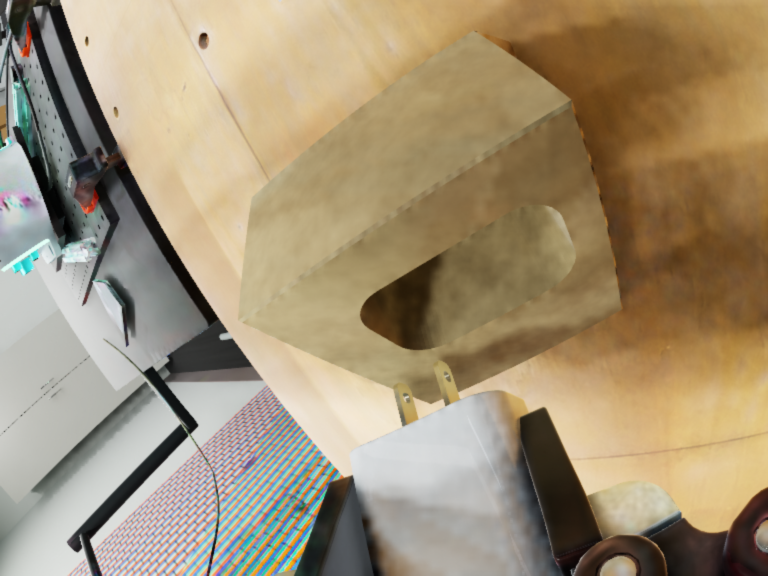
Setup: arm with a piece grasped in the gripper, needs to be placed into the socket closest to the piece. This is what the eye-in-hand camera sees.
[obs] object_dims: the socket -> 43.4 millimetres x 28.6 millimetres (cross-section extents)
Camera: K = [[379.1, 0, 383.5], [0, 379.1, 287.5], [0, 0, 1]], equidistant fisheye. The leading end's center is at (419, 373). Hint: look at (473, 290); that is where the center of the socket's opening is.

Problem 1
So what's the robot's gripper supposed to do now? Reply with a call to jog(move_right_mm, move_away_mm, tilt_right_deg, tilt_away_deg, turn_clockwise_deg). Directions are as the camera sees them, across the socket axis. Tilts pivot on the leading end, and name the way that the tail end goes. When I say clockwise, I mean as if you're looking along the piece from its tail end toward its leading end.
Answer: jog(16.7, -26.9, -2, 0, 4)
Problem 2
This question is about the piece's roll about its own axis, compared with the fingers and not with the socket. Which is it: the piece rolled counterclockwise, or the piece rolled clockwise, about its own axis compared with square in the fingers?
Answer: counterclockwise
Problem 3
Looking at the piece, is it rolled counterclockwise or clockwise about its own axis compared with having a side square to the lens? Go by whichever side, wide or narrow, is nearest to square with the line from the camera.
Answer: counterclockwise
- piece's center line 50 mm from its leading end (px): (475, 568)
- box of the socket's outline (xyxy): [360, 204, 575, 349]
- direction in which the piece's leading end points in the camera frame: [-0.20, -0.75, 0.63]
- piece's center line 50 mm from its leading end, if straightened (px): (466, 570)
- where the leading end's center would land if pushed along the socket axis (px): (418, 368)
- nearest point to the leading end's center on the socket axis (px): (475, 296)
